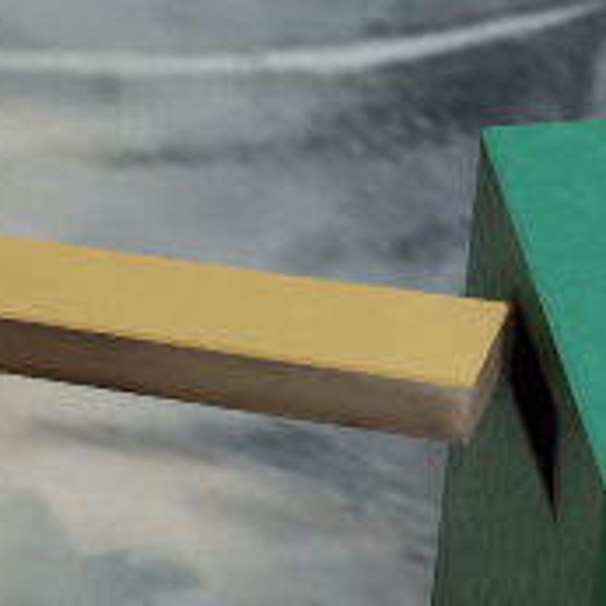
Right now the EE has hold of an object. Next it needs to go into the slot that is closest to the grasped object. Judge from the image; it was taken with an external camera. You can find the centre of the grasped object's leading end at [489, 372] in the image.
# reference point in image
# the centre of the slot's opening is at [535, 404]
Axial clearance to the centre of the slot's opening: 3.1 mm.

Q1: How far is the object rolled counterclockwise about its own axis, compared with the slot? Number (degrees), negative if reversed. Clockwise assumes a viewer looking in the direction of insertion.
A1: 3
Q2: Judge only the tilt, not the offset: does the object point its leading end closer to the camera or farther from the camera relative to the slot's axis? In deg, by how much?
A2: Closer, 27°
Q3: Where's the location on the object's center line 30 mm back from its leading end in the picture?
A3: [65, 314]
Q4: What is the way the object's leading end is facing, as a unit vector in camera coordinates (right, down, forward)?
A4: [0.96, 0.12, -0.26]
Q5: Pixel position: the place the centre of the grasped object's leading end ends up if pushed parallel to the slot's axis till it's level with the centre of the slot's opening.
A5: [534, 370]
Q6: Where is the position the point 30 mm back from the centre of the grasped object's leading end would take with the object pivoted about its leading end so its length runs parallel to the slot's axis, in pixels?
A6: [47, 401]
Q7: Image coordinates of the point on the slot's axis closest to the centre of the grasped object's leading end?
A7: [491, 407]
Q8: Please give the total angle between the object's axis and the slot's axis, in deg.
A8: 29°
